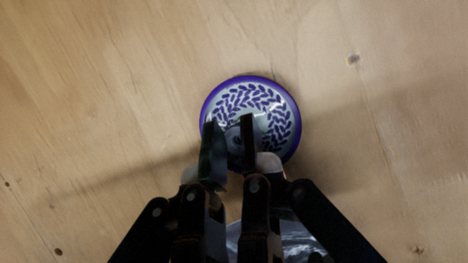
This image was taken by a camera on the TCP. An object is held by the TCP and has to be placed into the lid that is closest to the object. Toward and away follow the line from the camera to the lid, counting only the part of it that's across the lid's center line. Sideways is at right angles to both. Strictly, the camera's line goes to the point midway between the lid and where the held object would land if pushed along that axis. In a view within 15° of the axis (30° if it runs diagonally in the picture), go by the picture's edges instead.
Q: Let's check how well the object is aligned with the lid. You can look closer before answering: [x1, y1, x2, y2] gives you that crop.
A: [130, 40, 310, 220]
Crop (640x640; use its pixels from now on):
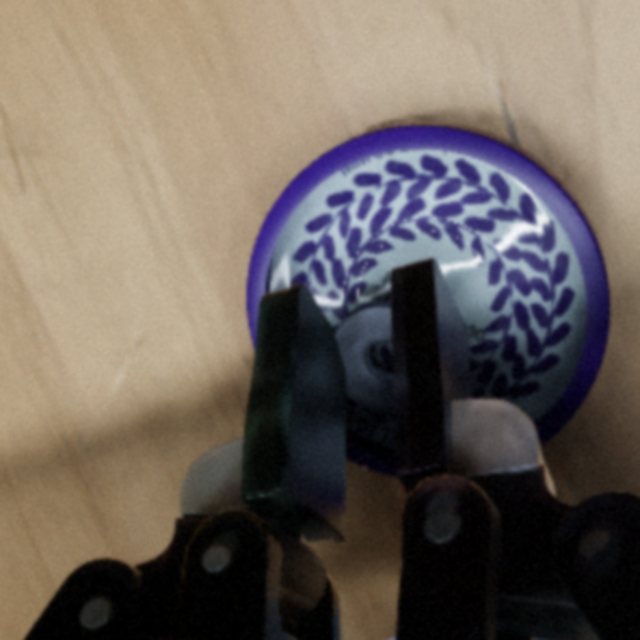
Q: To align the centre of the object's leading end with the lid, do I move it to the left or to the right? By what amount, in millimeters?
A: 1.5 mm right
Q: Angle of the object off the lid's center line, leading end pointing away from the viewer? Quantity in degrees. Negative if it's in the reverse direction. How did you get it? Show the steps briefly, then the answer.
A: If it were straight, the object would be seen about 20° from end-on
It's seen about 24° from end-on
Its back end leans 24 - 20 = 4° away from the viewer, so its leading end points toward the viewer
Answer: -4
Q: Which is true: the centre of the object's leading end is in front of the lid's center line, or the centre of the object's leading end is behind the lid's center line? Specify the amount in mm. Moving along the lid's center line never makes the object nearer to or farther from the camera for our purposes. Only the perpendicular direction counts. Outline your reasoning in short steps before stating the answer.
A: Leading end at (388, 355), lid at (420, 313)
Gap along the axis ≈ 4.4 mm
Pushed straight in, it lands at (392, 348)
Its miss has a component of 43.5 px away from the viewer
Scale that way ≈ 5.27 px/mm
Offset = 43.5 / 5.27 = 8.3 mm
Answer: 8.3 mm behind
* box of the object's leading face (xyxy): [332, 300, 445, 408]
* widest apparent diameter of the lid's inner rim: 325 px
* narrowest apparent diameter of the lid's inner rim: 310 px
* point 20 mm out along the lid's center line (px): (403, 346)
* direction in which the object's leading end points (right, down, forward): [0.20, -0.33, 0.92]
